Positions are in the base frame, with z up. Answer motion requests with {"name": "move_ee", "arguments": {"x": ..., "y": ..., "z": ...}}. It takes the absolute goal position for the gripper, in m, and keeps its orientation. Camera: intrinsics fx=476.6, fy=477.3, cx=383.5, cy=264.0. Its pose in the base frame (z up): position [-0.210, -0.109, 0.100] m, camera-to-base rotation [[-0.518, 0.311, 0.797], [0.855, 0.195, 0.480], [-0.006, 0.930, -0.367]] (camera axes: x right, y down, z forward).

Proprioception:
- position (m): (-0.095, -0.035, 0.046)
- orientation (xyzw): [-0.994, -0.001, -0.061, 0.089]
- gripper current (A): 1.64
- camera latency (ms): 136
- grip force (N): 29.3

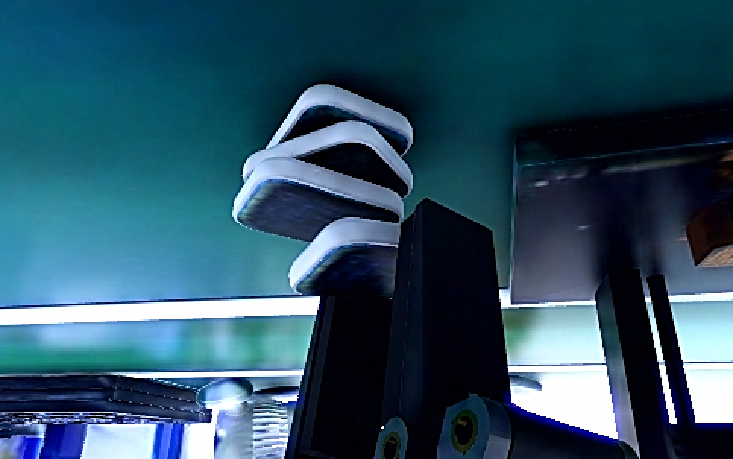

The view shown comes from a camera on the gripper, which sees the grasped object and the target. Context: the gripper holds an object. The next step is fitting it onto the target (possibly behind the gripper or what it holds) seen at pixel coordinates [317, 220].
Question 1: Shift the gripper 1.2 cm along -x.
{"name": "move_ee", "arguments": {"x": -0.107, "y": -0.035, "z": 0.046}}
